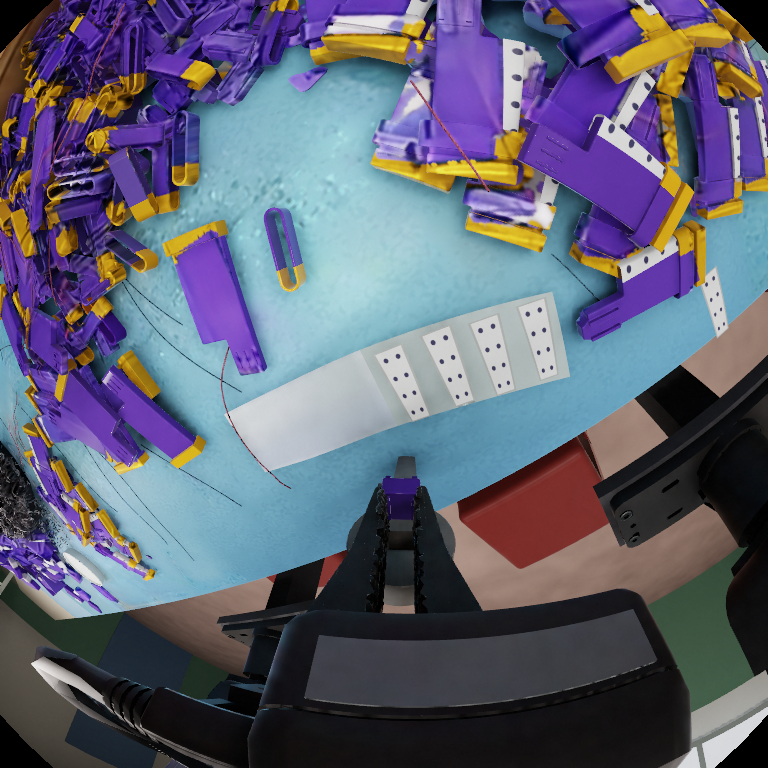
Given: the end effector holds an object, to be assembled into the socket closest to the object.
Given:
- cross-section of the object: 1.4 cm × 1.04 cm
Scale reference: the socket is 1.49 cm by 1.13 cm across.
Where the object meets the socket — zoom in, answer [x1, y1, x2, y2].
[340, 430, 470, 560]
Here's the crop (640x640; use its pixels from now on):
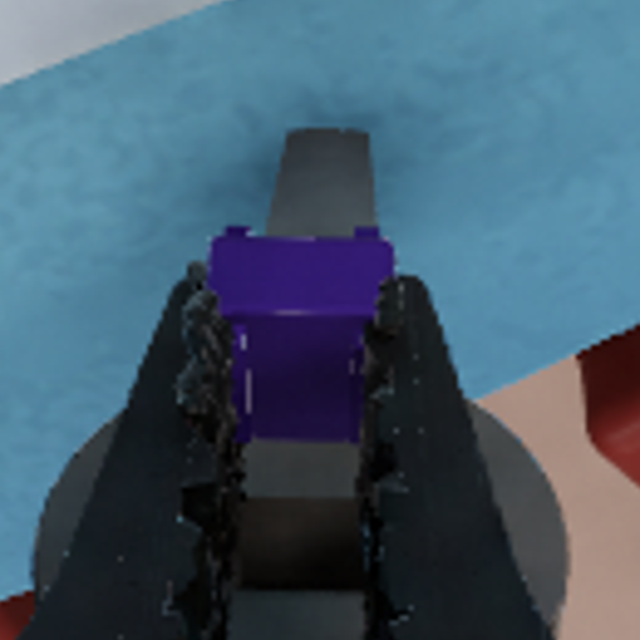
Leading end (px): x=302, y=407
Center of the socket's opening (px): x=300, y=543
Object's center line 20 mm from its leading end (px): x=300, y=298
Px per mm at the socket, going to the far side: 8.3
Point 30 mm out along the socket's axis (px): x=294, y=330
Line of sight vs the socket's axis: 36°

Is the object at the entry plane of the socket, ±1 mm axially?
No
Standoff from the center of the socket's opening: 21 mm
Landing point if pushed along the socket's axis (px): x=305, y=548
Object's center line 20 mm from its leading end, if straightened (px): x=298, y=241

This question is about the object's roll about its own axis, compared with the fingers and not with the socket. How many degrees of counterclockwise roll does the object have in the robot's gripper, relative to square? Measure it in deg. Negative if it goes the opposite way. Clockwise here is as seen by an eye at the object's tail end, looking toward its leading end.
-1

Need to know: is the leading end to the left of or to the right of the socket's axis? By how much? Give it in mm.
0 mm

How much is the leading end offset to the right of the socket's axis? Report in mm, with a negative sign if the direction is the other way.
0

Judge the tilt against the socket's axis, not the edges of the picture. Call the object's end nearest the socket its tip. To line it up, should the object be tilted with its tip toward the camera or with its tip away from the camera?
Tilt it 16° with its tip toward the camera.

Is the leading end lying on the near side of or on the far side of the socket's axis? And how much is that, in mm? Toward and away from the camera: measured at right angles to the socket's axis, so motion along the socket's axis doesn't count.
Near side, 1 mm
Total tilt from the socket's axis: 16°
